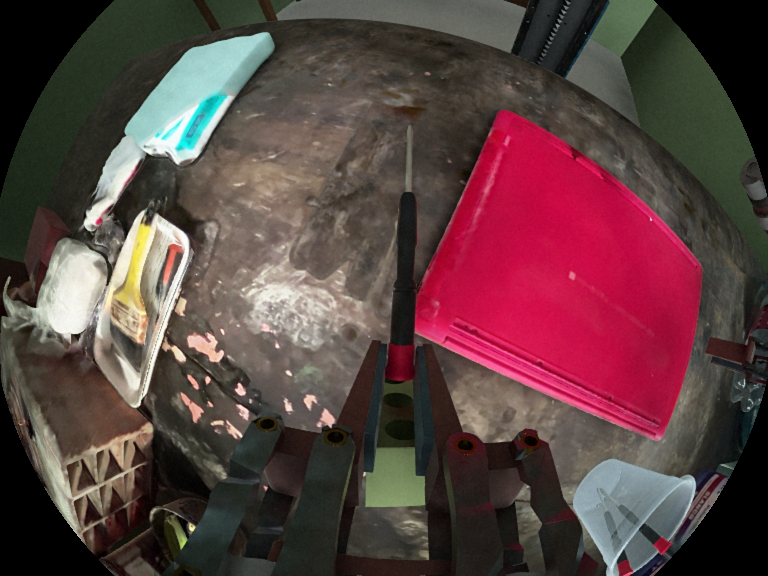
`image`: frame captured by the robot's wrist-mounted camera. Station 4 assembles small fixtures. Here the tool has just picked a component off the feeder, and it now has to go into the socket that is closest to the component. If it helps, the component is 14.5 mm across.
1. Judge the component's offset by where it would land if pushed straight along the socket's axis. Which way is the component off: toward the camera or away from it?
Toward the camera, 8 mm.
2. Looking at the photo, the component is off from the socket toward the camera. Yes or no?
Yes
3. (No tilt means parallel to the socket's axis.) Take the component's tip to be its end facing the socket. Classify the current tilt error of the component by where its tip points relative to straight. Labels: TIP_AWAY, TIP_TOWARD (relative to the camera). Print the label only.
TIP_TOWARD
